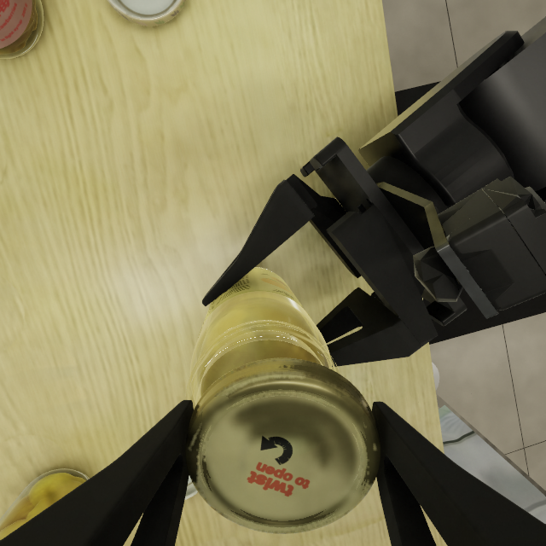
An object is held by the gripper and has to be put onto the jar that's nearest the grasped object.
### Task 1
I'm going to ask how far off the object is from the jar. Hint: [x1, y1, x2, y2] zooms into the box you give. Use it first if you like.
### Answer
[80, 190, 410, 520]
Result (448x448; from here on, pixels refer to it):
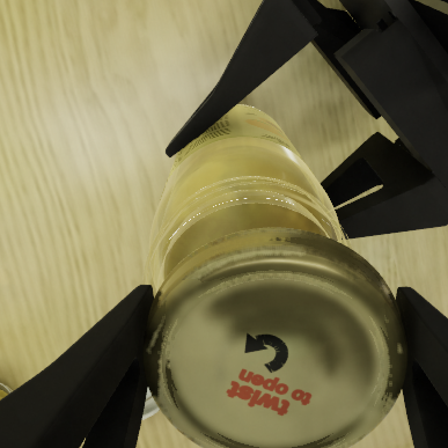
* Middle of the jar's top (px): x=253, y=296
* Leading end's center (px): x=274, y=339
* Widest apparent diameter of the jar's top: 217 px
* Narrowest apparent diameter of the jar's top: 198 px
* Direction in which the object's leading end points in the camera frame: [0.01, -0.26, 0.96]
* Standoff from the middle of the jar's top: 7.0 mm
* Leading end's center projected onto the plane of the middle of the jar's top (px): x=270, y=320
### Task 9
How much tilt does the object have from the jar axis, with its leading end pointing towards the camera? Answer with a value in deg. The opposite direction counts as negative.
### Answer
6
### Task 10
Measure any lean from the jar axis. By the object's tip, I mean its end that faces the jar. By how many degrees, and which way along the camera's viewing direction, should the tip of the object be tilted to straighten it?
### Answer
6° away from the camera
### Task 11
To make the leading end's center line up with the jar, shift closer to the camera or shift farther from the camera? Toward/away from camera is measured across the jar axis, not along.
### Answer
Closer
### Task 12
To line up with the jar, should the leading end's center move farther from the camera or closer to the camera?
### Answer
Closer
